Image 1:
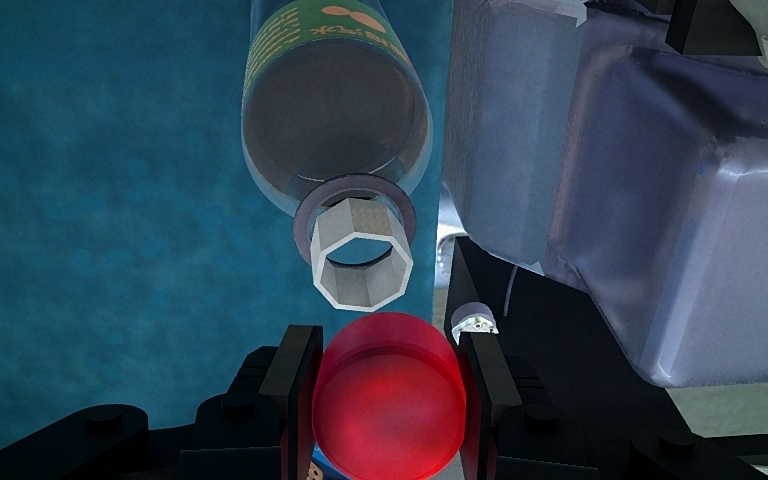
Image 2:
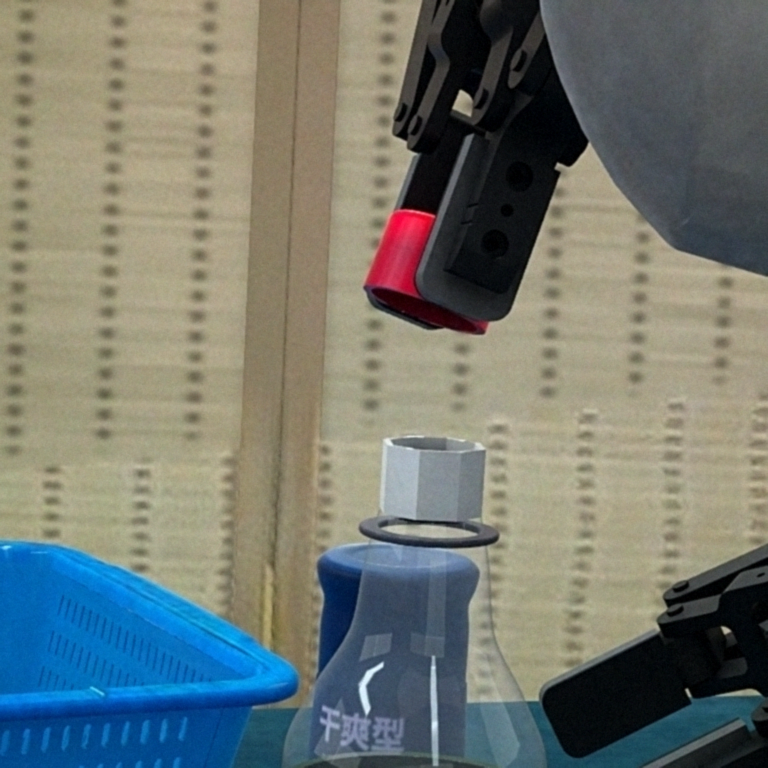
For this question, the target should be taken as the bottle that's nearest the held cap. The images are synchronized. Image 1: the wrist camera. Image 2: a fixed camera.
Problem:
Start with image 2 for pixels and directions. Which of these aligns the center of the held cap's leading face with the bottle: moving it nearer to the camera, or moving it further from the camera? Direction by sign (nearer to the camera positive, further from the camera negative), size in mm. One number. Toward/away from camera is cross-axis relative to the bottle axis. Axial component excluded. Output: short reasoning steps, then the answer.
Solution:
Image 2: leading end at [424, 310], bottle at [434, 444]
Image 1: leading end at [389, 379], bottle at [363, 273]
Let g be the gap along the axis, d the offset away from image 2's camera, and s the offset to the right in image 2
s ≈ -4.2 mm
In image 2 it looks 30.3 mm out along the axis: 0.99 g + 0.15 d = 30.3
In image 1 it looks 1.2 mm across the axis (right is positive): -0.88 d + 0.47 s = 1.2
Solving: g = 31.2 mm, d = -3.6 mm
Final answer: -3.6

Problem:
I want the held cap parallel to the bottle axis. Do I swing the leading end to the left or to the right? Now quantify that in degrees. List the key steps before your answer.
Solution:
Leading end at [424, 310]
10 mm back along its center line: [439, 269]
If it were straight, that would be at [426, 266]
The difference has a component of 12.8 px to the right
At about 4.39 px/mm, that's 12.8 / 4.39 = 2.9 mm
Its back end leans asin(2.9 / 10) = 17° that way, so its leading end points to the left
Final answer: Right, 17°

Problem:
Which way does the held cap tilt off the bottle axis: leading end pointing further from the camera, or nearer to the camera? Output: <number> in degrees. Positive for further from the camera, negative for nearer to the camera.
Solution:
-15

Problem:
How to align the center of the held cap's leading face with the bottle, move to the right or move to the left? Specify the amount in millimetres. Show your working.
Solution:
Leading end at [424, 310], bottle at [434, 444]
Gap along the axis ≈ 31.2 mm
Pushed straight on, it lands at [415, 445]
Its miss has a component of 18.4 px to the left
Scale that way ≈ 4.34 px/mm
Offset = 18.4 / 4.34 = 4.2 mm
Final answer: Right, 4.2 mm

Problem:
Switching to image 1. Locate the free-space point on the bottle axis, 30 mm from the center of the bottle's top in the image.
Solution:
[379, 357]

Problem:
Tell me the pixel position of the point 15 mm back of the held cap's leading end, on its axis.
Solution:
[389, 410]

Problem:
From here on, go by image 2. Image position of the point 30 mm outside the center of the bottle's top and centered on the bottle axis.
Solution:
[442, 315]

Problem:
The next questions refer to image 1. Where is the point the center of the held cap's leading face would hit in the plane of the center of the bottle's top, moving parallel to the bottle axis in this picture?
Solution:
[371, 290]

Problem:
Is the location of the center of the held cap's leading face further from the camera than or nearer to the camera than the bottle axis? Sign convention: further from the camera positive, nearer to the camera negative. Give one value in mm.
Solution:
5.5

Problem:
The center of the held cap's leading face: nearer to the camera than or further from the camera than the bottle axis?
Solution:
Further
